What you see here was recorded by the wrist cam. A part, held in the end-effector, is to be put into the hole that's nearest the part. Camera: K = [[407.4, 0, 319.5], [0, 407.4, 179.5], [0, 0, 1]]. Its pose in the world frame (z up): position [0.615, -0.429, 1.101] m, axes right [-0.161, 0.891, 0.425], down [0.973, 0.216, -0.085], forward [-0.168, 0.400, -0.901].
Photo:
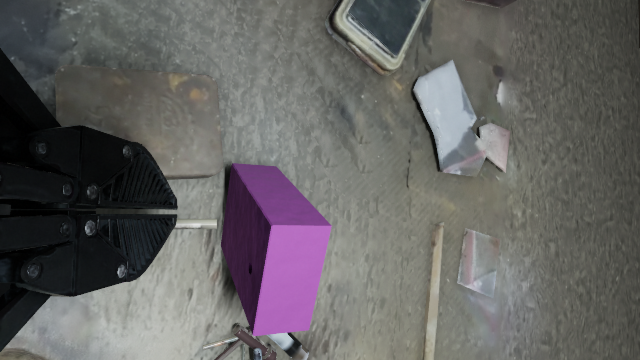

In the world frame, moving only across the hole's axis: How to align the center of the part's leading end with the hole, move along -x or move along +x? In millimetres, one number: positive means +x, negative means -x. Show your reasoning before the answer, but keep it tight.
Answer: Move down in the image ≈ 21.3 mm, along [0.98, 0.16, 0.06]
Move farther from the camera ≈ -0.1 mm, along [0.06, 0.01, -1.00]
x: 21.3 × 0.98 + -0.1 × 0.06 = 20.9 mm
Final answer: 20.9

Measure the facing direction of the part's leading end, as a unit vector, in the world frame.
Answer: [-0.18, 0.96, 0.20]

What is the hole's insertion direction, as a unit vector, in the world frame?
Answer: [-0.16, 0.99, 0.00]

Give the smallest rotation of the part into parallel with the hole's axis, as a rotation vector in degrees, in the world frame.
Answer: [-11, -2, -1]

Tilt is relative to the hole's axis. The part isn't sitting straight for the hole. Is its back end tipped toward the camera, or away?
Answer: Away

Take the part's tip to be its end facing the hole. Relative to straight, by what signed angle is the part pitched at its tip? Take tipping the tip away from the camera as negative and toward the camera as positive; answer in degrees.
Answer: +12°

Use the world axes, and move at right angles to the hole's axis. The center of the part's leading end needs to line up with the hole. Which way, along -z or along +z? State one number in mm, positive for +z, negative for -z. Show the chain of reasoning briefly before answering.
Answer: Move down in the image ≈ 21.3 mm, along [0.98, 0.16, 0.06]
Move farther from the camera ≈ -0.1 mm, along [0.06, 0.01, -1.00]
z: 21.3 × 0.06 + -0.1 × -1.0 = 1.4 mm
Final answer: 1.4

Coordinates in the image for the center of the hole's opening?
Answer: (250, 268)

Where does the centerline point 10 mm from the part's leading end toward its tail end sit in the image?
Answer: (195, 224)

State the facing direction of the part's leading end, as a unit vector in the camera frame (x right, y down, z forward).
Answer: [0.97, 0.02, 0.24]

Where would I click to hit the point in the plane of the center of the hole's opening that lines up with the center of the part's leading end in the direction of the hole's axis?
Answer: (250, 224)

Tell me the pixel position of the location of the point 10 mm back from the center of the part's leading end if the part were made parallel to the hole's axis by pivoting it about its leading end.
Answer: (195, 223)

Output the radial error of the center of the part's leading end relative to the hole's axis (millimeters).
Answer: 21.3
